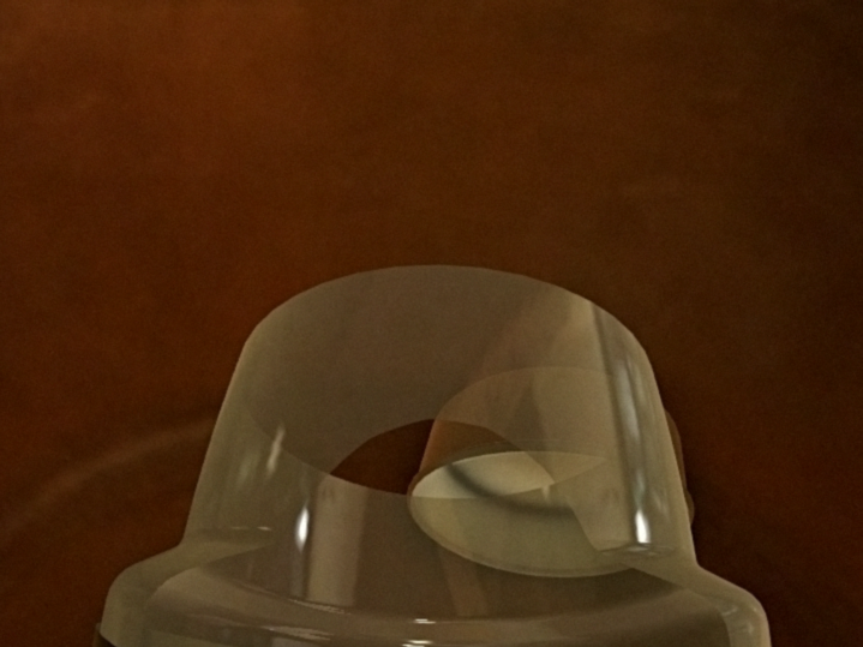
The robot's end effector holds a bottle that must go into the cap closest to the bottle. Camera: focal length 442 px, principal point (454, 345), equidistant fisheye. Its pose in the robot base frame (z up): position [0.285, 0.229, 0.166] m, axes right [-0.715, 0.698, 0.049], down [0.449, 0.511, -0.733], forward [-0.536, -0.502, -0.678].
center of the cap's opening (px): (548, 529)
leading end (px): (444, 427)
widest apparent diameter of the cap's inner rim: 277 px
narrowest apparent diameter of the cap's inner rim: 126 px
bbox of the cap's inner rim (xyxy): [412, 449, 689, 575]
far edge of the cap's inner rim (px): (530, 573)
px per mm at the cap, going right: 7.1
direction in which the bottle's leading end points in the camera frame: [0.02, -0.77, 0.64]
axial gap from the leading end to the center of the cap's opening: 4.8 mm
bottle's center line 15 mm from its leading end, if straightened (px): (396, 592)
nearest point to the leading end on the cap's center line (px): (544, 560)
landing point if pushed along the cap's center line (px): (455, 387)

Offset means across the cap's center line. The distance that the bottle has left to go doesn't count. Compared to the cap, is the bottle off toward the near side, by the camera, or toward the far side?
Toward the near side, 27.1 mm.

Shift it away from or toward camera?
Away

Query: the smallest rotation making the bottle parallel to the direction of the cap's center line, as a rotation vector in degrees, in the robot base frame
[4, -6, -11]

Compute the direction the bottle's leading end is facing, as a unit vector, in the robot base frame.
[-0.70, -0.70, 0.13]

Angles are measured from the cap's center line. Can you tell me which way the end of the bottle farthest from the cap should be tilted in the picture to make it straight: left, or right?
Left

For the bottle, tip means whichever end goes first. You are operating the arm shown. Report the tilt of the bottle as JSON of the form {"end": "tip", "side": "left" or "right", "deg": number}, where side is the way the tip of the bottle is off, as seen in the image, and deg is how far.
{"end": "tip", "side": "left", "deg": 10}

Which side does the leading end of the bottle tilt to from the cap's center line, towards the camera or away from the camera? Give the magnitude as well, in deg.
towards, 9°

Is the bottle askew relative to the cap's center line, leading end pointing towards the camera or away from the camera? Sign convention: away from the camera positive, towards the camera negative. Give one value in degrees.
-9

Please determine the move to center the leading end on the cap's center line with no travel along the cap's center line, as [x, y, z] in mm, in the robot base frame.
[-8.1, 12.1, -26.1]
